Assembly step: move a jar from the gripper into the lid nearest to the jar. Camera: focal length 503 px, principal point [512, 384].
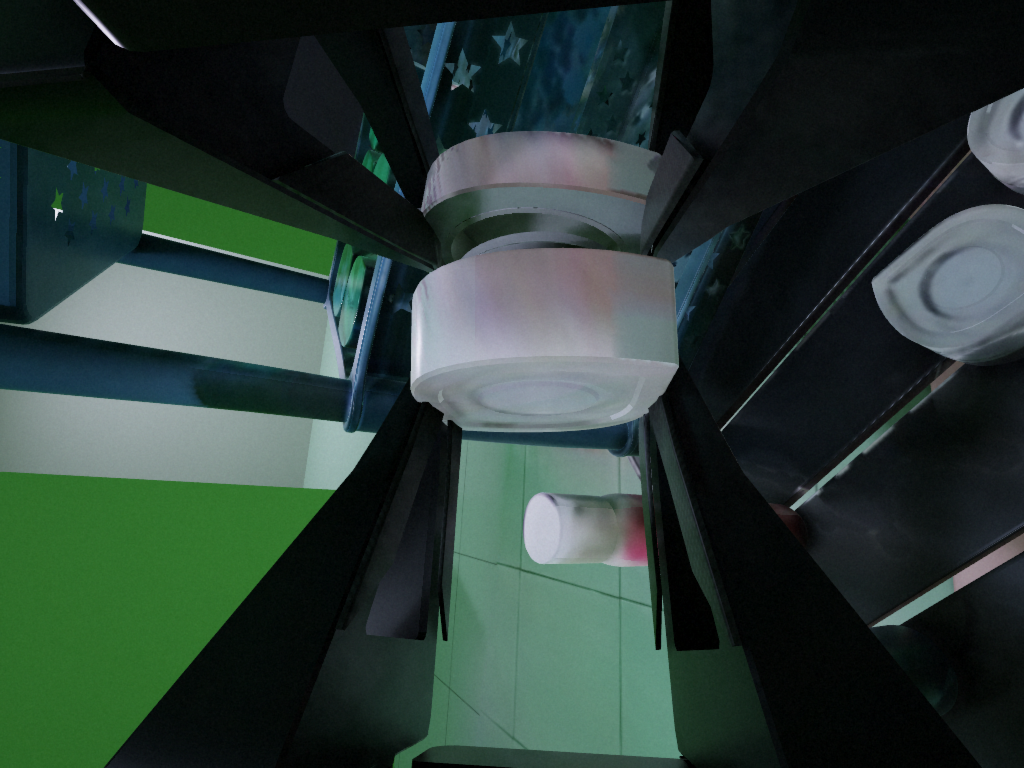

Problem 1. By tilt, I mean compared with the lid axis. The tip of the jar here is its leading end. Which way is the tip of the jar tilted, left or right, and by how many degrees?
Left, 5 degrees
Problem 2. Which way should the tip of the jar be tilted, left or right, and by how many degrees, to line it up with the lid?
Right, 5 degrees
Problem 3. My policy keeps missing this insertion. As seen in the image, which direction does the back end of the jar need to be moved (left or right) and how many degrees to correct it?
Left, 5 degrees
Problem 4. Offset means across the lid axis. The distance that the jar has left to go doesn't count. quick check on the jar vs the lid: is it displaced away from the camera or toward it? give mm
toward the camera, 2.4 mm
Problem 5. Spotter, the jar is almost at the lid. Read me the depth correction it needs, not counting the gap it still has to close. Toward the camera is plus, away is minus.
-2.4 mm
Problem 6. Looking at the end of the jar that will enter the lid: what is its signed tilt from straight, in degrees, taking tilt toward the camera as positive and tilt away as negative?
-4°
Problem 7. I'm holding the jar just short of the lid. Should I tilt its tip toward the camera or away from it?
Toward the camera.
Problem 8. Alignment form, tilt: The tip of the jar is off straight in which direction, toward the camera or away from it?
The tip is off straight by 4° away from the camera.
